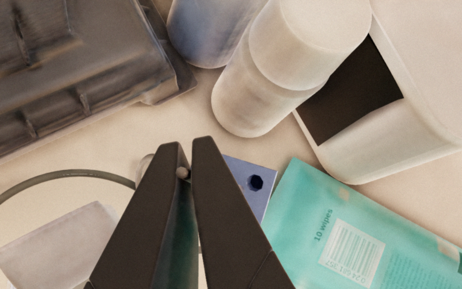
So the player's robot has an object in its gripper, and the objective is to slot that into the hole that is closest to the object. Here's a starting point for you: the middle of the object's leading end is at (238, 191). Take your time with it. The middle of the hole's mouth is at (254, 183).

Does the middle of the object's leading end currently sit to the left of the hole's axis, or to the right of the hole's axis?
Left
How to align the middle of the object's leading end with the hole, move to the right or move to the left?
Right
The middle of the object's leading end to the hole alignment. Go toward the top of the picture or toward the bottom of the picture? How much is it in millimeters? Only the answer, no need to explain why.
Up, 3.1 mm
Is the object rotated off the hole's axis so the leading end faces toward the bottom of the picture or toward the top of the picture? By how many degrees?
Down, 4 degrees
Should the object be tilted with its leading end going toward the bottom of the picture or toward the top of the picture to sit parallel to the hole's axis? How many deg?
Up, 4 degrees
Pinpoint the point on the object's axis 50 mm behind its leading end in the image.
(222, 186)
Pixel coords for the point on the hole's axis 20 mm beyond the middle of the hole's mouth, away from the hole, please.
(251, 184)
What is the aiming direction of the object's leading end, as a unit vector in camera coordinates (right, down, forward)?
[0.11, 0.12, 0.99]
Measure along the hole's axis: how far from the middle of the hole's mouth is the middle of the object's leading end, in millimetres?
Unclear from nearly end-on: probably 0 to 8 mm. A look from the side would settle it.
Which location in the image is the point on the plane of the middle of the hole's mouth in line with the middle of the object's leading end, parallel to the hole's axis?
(239, 190)
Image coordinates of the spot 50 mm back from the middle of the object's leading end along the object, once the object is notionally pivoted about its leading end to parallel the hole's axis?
(223, 198)
